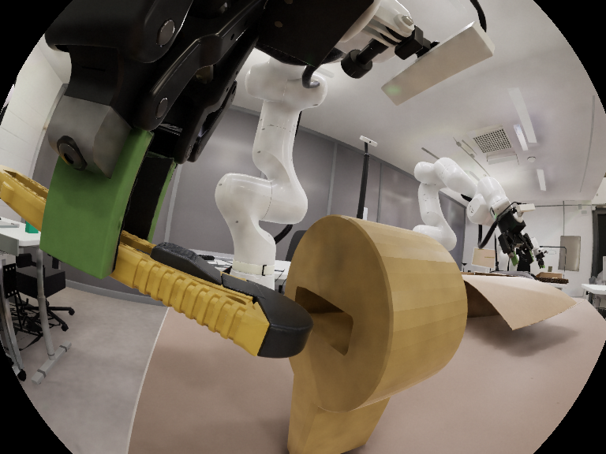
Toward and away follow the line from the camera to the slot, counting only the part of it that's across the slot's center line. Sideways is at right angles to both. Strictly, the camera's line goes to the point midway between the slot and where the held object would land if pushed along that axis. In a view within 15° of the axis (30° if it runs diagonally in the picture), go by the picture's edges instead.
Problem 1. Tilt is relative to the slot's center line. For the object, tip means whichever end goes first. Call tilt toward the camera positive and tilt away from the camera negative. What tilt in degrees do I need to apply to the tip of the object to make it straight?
+5.5°

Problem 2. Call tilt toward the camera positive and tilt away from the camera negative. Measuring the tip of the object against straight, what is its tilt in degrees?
-5.5°

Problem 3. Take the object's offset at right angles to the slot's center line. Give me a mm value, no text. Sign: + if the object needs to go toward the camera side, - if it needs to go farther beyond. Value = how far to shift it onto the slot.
-2.8

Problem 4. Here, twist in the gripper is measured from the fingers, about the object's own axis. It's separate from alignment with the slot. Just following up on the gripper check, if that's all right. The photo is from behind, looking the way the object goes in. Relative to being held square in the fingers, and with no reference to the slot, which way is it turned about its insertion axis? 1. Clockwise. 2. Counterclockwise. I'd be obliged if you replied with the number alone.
2

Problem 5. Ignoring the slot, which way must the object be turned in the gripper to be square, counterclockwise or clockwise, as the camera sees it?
It must be turned clockwise in the gripper.

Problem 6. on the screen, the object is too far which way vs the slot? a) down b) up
a

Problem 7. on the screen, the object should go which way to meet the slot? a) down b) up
b

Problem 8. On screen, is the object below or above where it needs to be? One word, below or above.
below

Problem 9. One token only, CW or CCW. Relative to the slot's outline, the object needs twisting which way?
CCW

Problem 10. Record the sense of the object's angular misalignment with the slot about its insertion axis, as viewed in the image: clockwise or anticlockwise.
clockwise

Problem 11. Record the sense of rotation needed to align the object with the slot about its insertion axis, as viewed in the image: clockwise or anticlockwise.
anticlockwise

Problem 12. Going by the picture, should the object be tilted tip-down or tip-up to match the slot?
tip-up

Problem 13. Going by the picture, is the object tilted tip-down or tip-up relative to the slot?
tip-down
